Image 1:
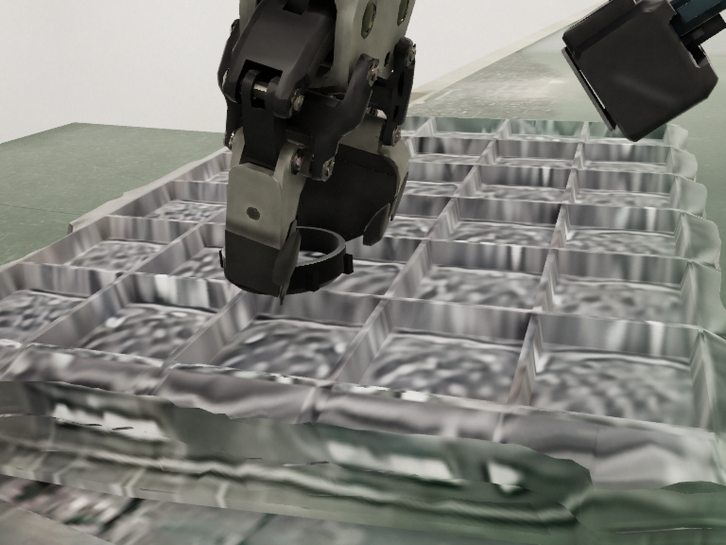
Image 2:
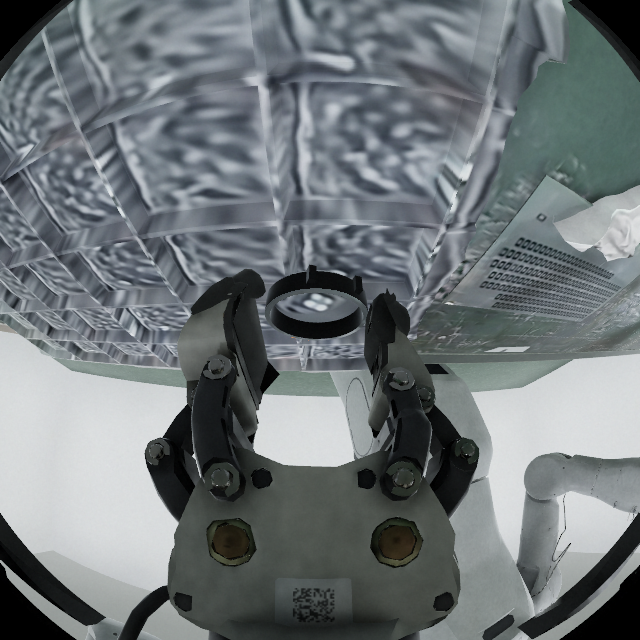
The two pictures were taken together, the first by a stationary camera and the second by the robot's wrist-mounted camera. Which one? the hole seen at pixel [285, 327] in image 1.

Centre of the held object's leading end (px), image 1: x=286, y=274
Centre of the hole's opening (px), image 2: x=358, y=267
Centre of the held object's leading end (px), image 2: x=316, y=297
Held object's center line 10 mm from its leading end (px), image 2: x=316, y=315
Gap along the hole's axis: 12.2 mm
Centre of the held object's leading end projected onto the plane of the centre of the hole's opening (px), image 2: x=316, y=276
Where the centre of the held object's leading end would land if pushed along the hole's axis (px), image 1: x=288, y=303
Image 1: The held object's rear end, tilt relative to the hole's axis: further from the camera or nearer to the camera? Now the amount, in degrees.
Further, 1°
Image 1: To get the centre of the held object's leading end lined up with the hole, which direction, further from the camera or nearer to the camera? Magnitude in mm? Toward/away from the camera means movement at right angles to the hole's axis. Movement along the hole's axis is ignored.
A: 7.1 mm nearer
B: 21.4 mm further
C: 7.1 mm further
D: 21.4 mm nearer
D
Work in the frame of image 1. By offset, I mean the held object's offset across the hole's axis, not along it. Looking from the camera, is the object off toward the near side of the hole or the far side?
Far side
